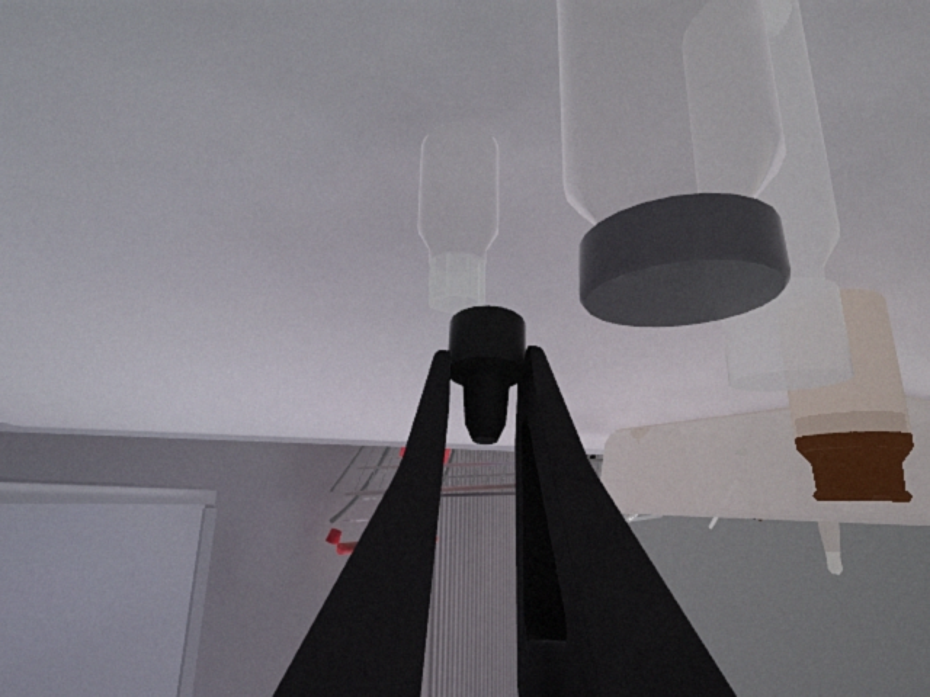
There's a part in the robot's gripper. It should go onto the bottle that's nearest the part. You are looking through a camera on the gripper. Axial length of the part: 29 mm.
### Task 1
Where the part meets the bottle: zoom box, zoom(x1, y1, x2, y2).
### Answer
zoom(370, 290, 580, 500)
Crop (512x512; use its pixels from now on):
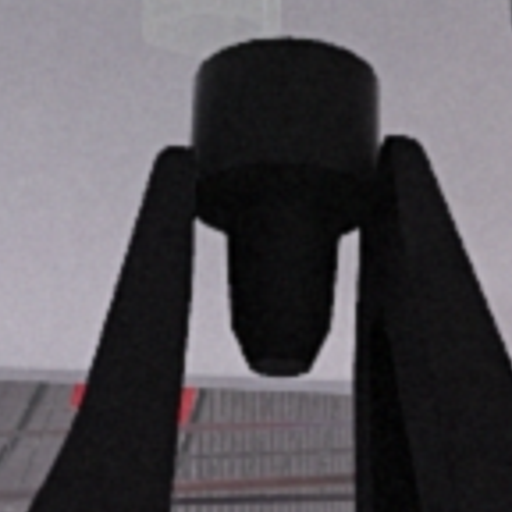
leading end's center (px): (285, 84)
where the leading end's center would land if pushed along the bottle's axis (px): (286, 50)
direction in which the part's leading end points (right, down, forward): [0.02, -0.89, 0.46]
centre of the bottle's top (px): (211, 34)
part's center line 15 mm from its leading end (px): (285, 223)

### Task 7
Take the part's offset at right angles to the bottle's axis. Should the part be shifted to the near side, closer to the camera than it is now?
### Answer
Yes

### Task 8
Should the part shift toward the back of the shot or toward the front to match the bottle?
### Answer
Toward the front

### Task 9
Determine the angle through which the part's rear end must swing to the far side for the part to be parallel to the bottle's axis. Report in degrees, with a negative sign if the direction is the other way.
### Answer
11.7
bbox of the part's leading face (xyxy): [193, 36, 378, 127]

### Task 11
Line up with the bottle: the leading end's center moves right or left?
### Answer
left

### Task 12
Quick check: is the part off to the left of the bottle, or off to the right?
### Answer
It's off to the right.
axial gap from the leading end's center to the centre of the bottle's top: 3.6 mm
